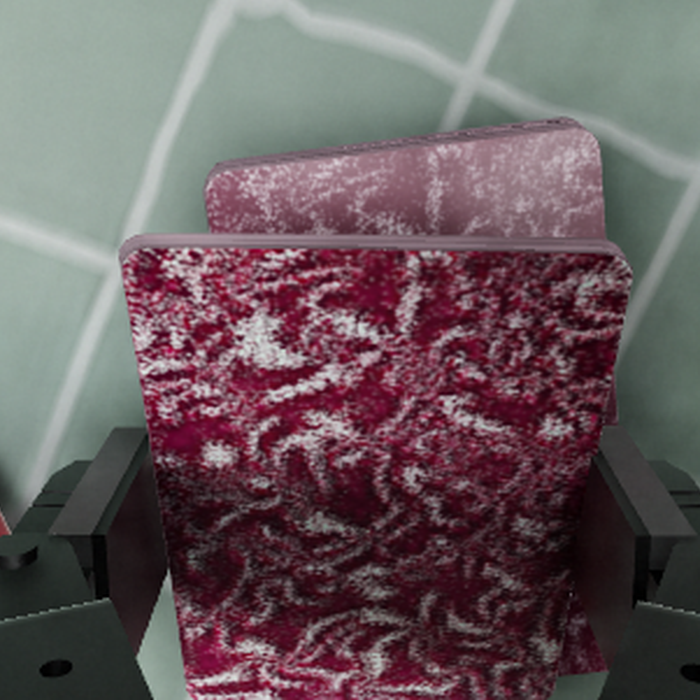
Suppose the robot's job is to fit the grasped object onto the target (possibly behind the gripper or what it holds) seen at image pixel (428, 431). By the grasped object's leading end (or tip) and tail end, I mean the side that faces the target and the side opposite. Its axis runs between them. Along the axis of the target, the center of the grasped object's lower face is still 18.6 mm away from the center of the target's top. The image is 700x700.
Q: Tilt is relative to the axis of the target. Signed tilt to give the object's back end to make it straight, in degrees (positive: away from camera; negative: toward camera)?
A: -24°
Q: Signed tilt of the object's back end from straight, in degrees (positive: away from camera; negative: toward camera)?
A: +24°
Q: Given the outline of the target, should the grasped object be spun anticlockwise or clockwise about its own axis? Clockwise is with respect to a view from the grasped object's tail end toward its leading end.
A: Anticlockwise
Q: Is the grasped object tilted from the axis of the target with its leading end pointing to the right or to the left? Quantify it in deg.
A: Right, 5 degrees
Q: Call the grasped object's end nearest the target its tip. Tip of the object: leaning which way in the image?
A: Right
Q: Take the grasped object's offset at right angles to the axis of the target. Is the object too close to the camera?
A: No.
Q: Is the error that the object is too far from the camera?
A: Yes
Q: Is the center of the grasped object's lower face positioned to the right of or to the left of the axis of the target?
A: Left
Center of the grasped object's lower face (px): (368, 495)
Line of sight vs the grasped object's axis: 47 degrees
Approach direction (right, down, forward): [0.02, -0.21, 0.98]
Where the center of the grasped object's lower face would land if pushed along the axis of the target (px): (364, 447)
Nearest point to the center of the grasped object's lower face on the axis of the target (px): (439, 478)
